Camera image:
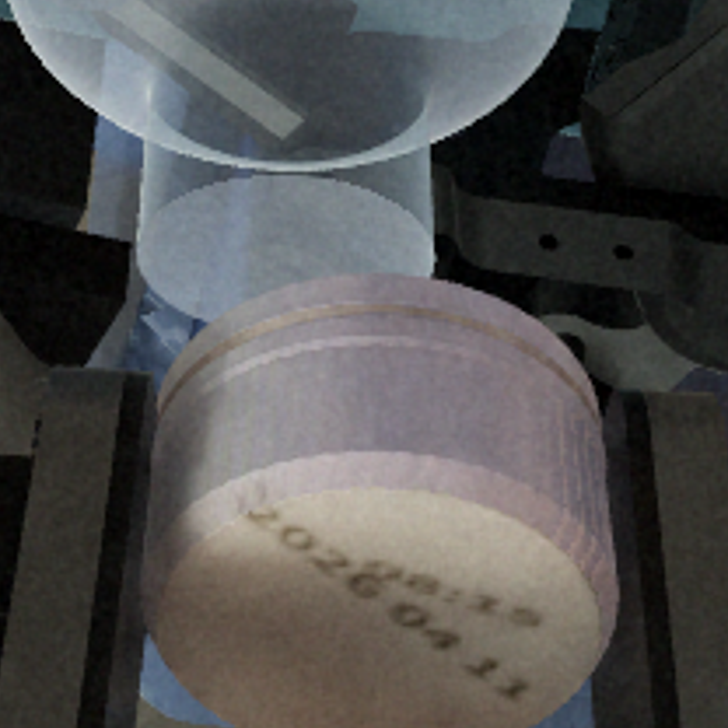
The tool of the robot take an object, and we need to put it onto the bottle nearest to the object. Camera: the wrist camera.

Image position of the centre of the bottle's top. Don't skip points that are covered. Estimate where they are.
(285, 260)
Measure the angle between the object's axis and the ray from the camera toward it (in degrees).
50.2
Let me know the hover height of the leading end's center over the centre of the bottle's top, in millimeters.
18.8
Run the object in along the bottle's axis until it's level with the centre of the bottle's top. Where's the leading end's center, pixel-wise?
(375, 214)
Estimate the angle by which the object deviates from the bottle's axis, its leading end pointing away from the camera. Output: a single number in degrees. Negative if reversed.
13.1
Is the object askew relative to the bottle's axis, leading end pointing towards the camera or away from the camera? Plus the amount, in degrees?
13.1° away
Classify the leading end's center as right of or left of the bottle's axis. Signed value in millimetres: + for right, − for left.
7.4
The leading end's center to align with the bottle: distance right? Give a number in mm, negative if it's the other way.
-7.4
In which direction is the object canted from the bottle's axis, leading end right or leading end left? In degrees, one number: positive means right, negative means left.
1.4
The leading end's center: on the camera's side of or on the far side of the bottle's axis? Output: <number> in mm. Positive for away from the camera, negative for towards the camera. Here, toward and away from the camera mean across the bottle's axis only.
-7.0
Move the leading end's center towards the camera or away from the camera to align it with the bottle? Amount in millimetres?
7.0 mm away
